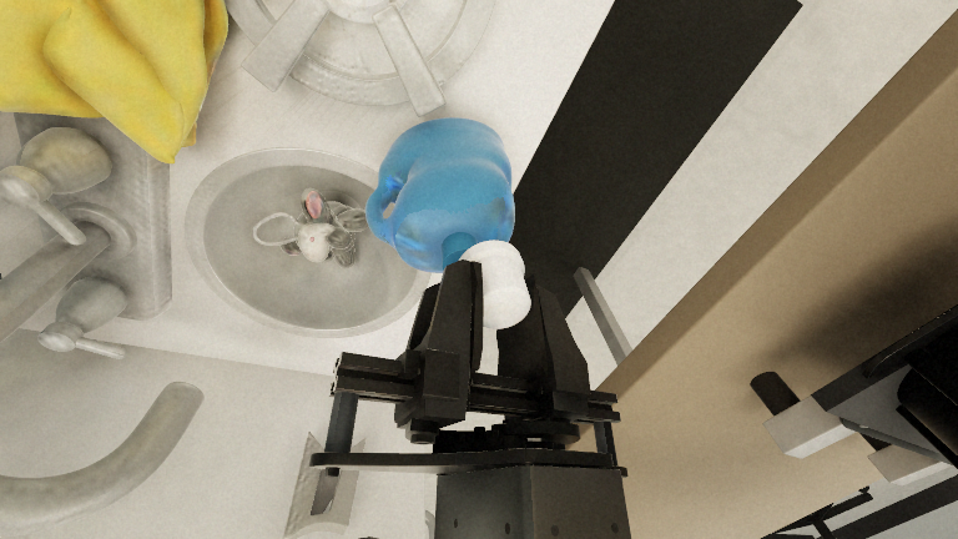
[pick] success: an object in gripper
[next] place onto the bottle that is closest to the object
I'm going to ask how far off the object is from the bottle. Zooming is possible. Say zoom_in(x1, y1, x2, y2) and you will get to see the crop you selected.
zoom_in(400, 210, 550, 360)
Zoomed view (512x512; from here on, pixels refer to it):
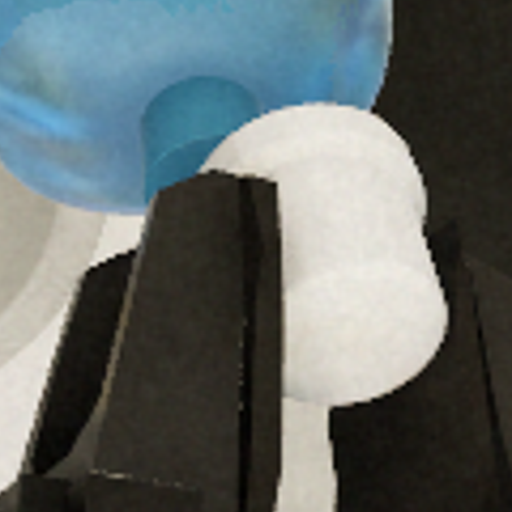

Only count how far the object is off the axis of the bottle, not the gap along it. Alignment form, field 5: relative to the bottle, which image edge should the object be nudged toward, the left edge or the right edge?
Left edge

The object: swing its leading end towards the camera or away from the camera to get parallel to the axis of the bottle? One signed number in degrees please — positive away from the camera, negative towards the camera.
2.5

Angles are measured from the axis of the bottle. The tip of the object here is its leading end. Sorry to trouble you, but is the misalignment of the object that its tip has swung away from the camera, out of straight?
No

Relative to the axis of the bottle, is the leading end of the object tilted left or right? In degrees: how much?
left, 3.7°

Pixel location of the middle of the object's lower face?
[302, 193]

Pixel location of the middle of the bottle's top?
[212, 191]

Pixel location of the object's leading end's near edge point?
[288, 104]

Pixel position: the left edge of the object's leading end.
[191, 219]

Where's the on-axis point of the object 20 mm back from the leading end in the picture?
[343, 317]

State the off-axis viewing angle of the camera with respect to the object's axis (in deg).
41.5°

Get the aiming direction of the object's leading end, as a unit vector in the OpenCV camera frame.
[-0.19, -0.63, 0.75]

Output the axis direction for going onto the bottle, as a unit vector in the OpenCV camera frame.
[-0.12, -0.61, 0.78]

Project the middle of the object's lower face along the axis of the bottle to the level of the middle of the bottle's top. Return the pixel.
[299, 181]

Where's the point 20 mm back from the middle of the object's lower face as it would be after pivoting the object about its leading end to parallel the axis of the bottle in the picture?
[330, 314]
